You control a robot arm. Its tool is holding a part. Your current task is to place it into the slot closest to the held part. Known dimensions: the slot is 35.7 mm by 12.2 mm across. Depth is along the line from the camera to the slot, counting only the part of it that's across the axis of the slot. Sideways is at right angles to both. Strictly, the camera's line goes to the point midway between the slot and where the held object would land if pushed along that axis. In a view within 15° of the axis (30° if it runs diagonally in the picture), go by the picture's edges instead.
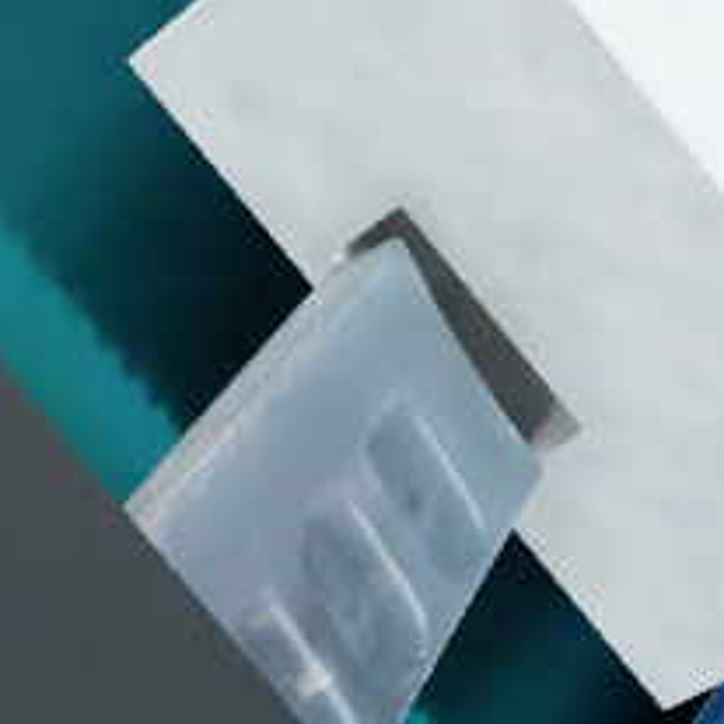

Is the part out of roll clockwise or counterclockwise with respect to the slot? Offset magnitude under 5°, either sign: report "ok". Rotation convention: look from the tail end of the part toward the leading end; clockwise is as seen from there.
Clockwise
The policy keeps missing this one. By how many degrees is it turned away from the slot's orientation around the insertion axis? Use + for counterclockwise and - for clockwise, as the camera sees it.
-8°
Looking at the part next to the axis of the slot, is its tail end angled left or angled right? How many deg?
0°
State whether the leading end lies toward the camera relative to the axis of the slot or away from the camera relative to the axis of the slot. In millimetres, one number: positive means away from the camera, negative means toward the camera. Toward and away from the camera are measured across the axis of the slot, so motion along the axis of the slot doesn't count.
-3.2
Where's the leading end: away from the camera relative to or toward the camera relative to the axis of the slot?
Toward
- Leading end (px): [439, 369]
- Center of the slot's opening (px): [457, 342]
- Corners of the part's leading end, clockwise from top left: [332, 266], [399, 233], [547, 471], [478, 499]
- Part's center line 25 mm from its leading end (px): [367, 471]
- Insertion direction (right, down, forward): [0.36, -0.42, 0.83]
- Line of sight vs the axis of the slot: 32°
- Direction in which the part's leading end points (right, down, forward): [0.36, -0.42, 0.84]
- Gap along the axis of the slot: 12.0 mm
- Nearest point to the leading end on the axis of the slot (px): [425, 387]
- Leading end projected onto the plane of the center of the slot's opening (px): [470, 325]
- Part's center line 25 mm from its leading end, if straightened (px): [367, 472]
